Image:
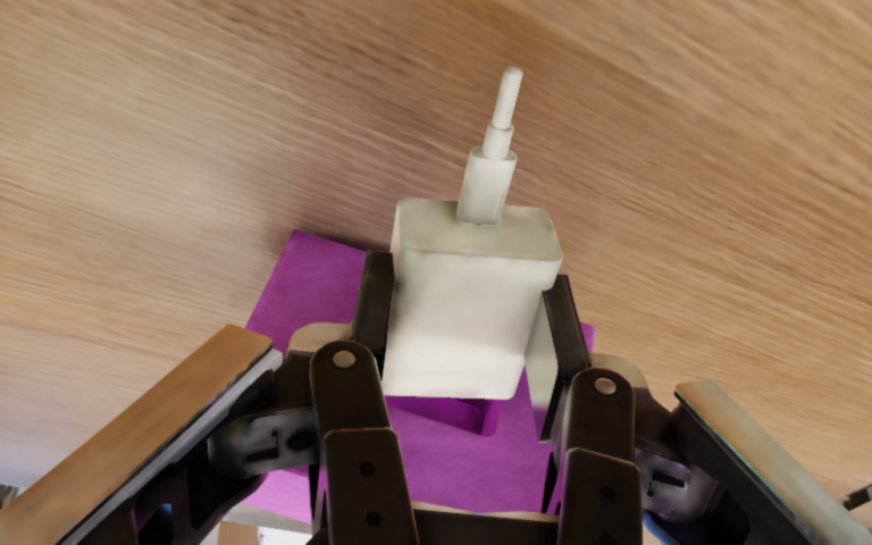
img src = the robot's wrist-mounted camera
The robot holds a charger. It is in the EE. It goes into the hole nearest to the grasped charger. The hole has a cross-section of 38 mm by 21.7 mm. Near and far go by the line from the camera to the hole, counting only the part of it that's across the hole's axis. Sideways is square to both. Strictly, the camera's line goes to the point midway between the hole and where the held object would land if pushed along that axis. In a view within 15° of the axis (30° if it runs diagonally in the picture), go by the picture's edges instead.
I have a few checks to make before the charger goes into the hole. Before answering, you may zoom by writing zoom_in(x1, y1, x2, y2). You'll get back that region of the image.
zoom_in(170, 15, 700, 545)
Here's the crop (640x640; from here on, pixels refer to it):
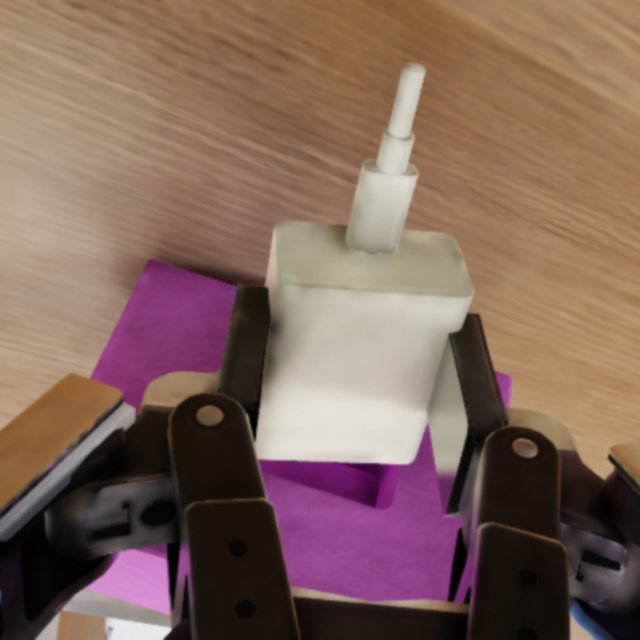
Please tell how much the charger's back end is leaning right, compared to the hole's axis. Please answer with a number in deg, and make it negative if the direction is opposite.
-7
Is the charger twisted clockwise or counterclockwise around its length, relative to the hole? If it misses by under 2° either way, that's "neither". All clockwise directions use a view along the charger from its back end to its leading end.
counterclockwise
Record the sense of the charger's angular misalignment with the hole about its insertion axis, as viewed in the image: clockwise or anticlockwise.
anticlockwise
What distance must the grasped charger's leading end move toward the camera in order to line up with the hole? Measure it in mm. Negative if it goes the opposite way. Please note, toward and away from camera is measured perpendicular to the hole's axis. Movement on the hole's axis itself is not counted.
-3.5
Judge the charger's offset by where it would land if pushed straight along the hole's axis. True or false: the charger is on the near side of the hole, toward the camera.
True
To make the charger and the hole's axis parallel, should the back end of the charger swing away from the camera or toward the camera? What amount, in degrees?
8° toward
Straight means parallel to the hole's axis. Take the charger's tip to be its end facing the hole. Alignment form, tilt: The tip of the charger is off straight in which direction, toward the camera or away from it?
The tip is off straight by 8° toward the camera.
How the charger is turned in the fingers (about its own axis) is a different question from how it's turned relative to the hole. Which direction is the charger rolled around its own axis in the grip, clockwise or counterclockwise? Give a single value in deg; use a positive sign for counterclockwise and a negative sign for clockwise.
7
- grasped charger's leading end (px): [322, 454]
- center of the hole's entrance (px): [321, 448]
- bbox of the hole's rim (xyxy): [231, 387, 405, 513]
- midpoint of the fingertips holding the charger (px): [351, 332]
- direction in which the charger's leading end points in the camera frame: [-0.16, 0.76, 0.63]
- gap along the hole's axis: 3.4 mm
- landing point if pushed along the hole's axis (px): [319, 461]
